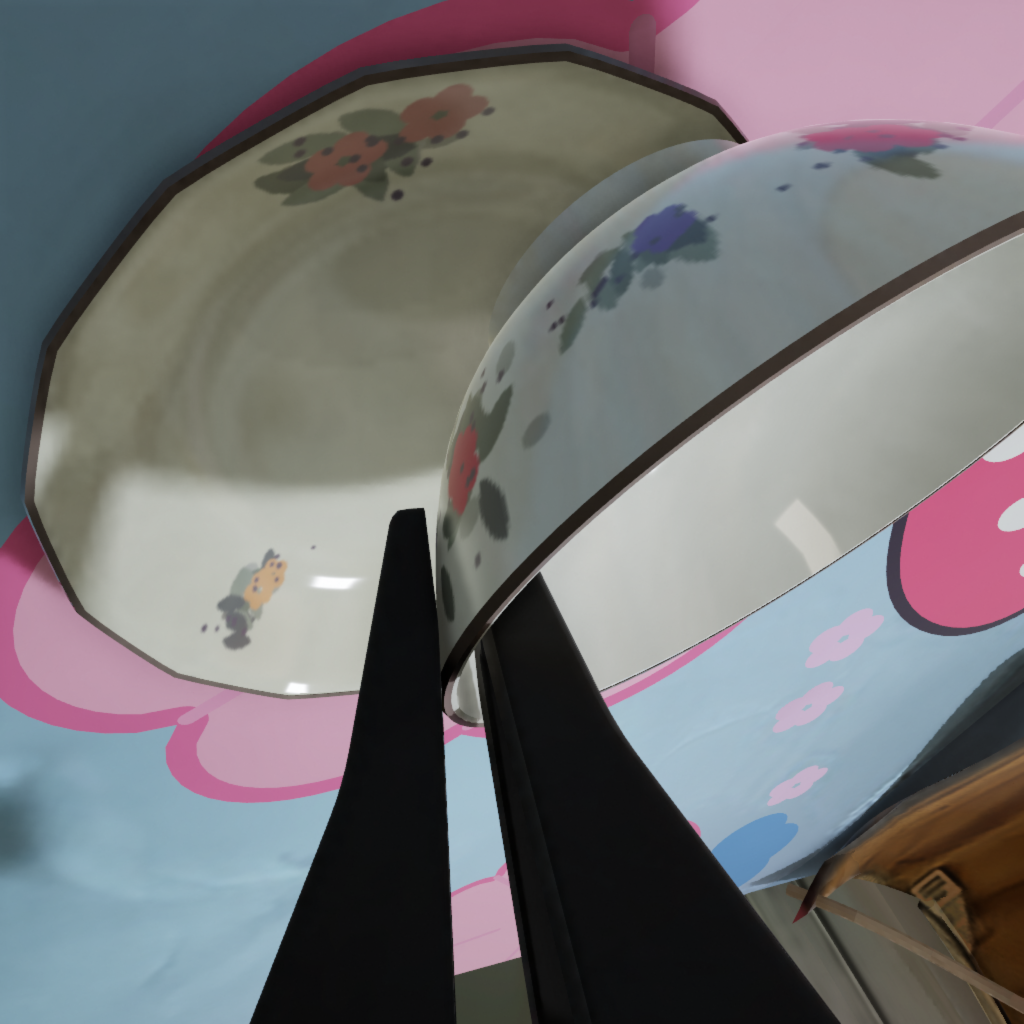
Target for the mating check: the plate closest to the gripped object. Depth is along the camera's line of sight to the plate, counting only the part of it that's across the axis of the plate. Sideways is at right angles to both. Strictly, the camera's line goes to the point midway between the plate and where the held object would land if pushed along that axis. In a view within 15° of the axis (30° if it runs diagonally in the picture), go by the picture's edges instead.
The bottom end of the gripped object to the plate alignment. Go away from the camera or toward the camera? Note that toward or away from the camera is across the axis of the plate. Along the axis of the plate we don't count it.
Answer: away
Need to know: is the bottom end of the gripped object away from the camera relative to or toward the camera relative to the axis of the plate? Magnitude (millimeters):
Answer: toward, 18 mm
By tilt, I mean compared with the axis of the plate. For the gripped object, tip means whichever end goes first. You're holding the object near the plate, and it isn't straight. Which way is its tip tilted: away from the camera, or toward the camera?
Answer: toward
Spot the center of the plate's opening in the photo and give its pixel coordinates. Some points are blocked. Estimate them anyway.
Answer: [462, 458]
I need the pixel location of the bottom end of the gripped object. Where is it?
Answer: [628, 274]
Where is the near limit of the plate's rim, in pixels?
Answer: [211, 177]
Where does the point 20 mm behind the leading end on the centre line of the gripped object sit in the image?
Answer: [718, 395]
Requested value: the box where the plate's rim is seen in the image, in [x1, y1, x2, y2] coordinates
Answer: [42, 74, 792, 692]
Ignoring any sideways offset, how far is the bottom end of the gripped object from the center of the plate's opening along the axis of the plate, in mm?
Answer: 6 mm
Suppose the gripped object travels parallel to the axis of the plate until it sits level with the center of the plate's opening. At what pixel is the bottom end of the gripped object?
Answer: [605, 248]
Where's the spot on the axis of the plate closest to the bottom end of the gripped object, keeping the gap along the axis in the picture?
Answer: [478, 487]
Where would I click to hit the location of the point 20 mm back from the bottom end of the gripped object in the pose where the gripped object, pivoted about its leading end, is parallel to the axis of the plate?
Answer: [711, 370]
